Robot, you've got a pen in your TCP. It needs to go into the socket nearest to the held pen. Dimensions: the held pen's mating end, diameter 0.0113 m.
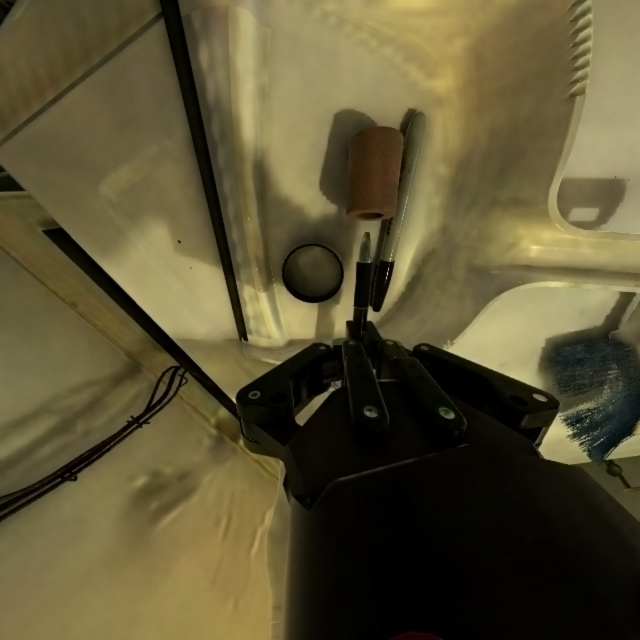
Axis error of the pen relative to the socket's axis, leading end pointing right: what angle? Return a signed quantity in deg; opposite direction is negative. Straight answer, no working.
-0.3

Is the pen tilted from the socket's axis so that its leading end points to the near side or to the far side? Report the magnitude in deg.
7.7 degrees to the near side

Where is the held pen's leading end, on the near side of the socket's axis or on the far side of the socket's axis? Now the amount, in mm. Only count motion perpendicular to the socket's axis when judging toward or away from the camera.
Hard to tell from this view: somewhere between 6 mm to the near side and 6 mm to the far side. I'd look again from closer, or from another side.
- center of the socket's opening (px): (369, 215)
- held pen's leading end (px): (367, 231)
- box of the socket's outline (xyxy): [356, 212, 383, 218]
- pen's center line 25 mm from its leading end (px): (364, 270)
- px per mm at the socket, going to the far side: 0.4
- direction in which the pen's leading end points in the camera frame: [0.00, -0.93, -0.37]

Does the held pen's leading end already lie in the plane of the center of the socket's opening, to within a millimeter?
no
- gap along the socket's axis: 9 mm
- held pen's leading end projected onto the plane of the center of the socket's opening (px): (368, 216)
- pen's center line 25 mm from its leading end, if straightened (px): (363, 270)
